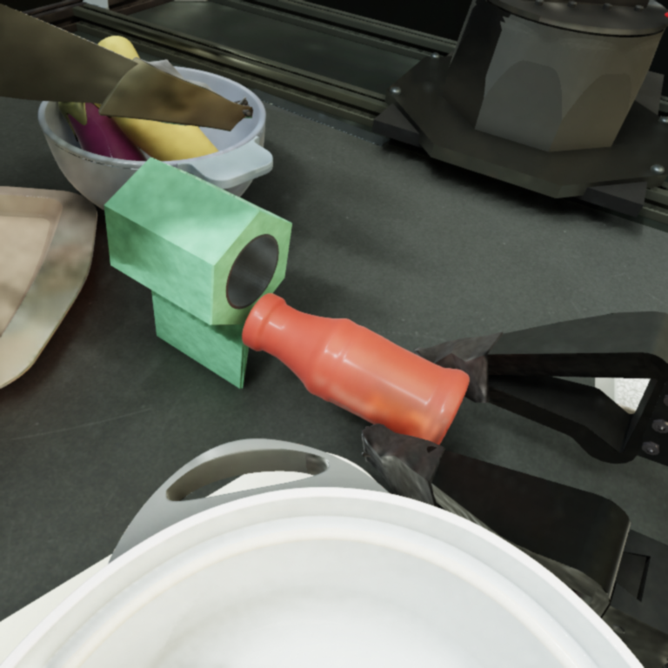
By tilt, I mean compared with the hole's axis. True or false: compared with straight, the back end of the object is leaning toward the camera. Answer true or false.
false

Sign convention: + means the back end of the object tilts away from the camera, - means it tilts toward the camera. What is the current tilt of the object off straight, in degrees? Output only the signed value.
+8

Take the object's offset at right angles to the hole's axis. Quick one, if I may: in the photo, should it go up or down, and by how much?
Up, 13.9 mm

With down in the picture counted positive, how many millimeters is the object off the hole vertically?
13.9 mm
